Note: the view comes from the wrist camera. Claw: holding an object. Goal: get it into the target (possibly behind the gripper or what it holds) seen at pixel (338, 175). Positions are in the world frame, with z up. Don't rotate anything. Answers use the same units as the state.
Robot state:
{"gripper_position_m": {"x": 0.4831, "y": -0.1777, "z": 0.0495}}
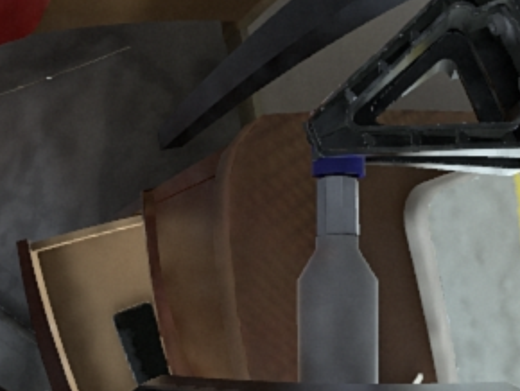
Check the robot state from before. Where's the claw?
{"x": 0.4831, "y": -0.1777, "z": 0.0495}
